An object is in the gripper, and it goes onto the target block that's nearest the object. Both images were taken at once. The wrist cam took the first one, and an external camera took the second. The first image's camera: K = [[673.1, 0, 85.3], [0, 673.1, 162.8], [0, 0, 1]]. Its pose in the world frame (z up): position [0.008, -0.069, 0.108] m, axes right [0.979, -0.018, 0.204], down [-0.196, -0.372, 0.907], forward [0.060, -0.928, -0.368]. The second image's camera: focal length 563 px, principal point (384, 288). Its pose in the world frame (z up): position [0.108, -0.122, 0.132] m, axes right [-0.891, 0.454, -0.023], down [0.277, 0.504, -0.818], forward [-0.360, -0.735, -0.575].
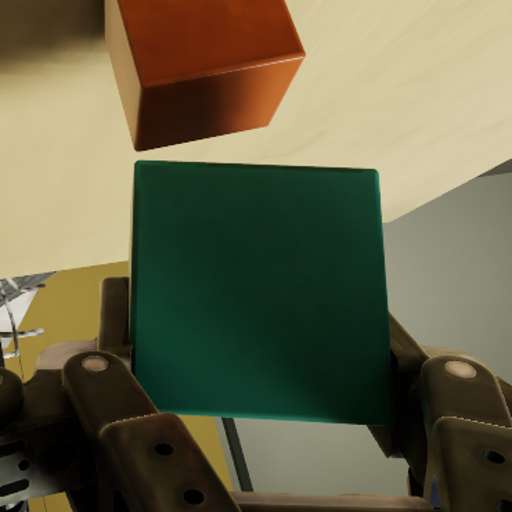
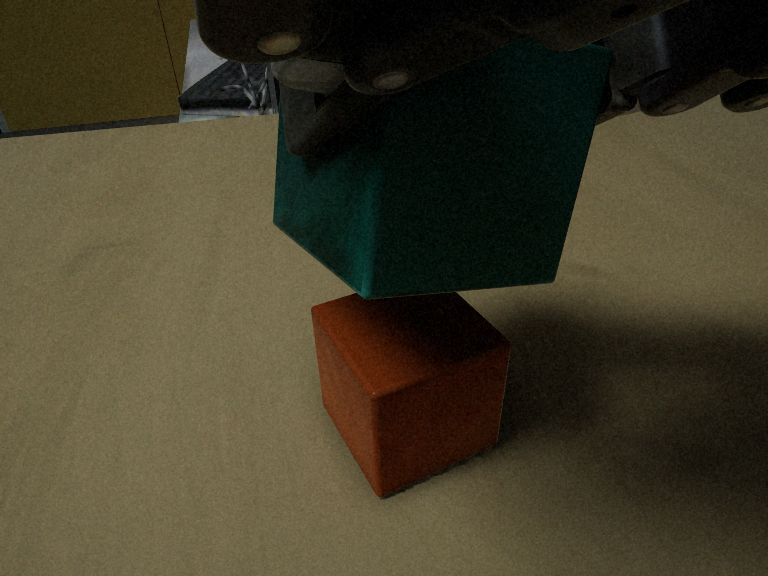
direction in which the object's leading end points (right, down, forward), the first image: [0.05, -0.97, 0.24]
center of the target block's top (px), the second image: (406, 322)
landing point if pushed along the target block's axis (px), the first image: (212, 110)
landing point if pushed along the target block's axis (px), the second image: (406, 322)
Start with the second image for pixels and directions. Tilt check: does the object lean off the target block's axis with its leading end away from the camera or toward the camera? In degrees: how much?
toward, 14.4°
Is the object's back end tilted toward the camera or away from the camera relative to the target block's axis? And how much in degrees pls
away, 14.4°
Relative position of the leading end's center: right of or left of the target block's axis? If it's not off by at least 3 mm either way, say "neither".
neither
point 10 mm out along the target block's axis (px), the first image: (224, 145)
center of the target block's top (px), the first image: (213, 109)
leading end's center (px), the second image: (406, 253)
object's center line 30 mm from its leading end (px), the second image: (427, 125)
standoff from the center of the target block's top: 21.1 mm
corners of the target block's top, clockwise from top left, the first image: (141, 87), (311, 54), (270, 127), (133, 155)
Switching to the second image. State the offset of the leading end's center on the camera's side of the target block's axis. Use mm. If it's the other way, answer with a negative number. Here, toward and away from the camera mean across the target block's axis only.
-0.1
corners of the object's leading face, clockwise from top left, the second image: (271, 225), (434, 223), (556, 285), (361, 302)
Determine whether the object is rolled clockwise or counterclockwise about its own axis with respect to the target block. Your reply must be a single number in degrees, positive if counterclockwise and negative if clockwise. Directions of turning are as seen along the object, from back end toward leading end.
2.2
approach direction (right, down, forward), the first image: [-0.20, -0.91, 0.37]
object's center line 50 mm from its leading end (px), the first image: (237, 405)
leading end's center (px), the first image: (236, 186)
